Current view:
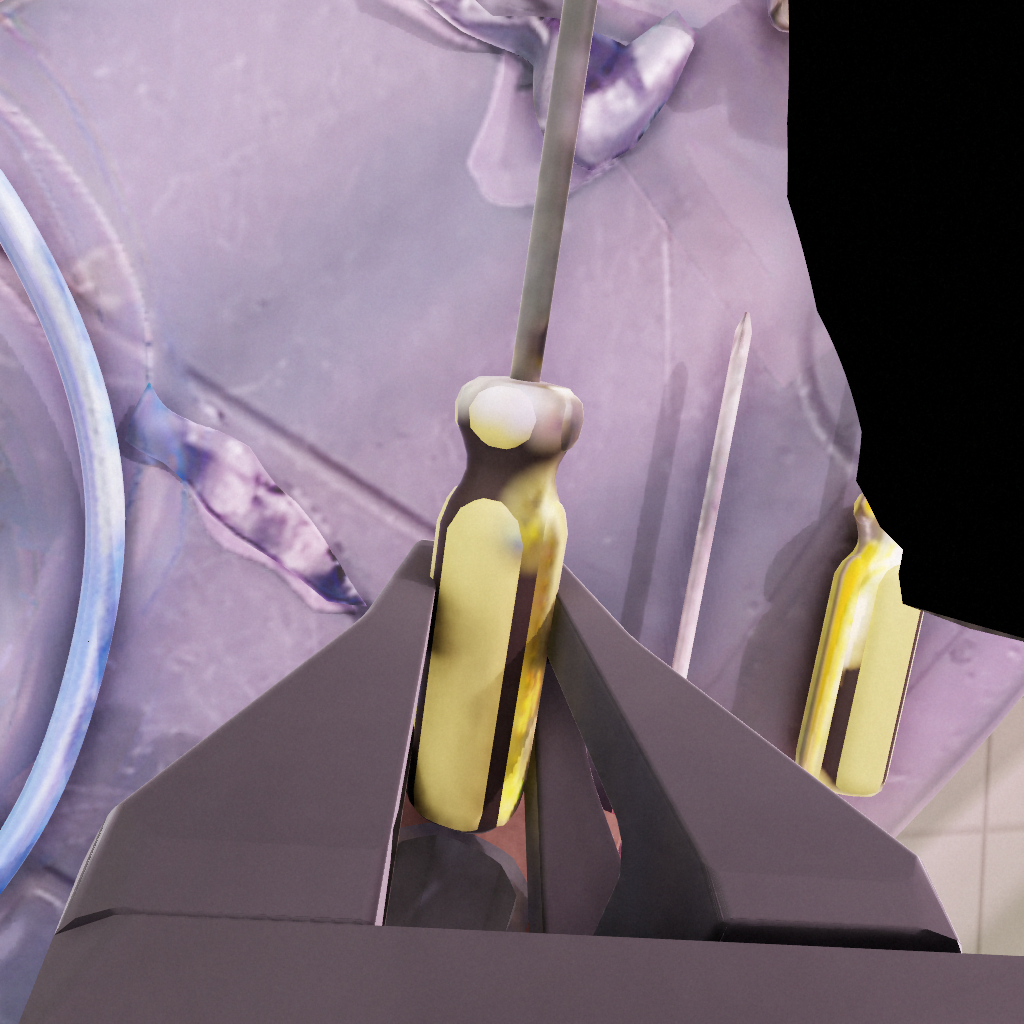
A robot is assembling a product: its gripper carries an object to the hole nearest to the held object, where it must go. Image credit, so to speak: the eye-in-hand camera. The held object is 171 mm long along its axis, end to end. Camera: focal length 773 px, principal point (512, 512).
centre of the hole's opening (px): (443, 893)
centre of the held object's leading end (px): (461, 812)
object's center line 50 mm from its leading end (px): (508, 492)
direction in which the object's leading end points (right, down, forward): [-0.14, 0.96, 0.24]
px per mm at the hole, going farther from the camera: 5.5
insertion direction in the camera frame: [-0.22, 0.90, 0.37]
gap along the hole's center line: 11 mm
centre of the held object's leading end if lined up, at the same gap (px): (457, 838)
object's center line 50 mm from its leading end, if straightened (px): (538, 513)
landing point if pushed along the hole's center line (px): (447, 866)
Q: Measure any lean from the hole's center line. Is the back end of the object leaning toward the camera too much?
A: No
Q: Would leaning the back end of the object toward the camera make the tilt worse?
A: No
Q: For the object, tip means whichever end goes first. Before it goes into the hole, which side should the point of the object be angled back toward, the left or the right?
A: It should be angled back toward the left.
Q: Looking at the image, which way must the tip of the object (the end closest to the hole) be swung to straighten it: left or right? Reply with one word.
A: left
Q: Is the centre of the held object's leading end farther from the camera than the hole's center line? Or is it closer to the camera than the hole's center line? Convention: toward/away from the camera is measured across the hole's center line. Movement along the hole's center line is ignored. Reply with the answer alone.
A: farther
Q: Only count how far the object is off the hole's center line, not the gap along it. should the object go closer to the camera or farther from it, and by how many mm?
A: closer to the camera, 5 mm
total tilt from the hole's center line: 9.2°
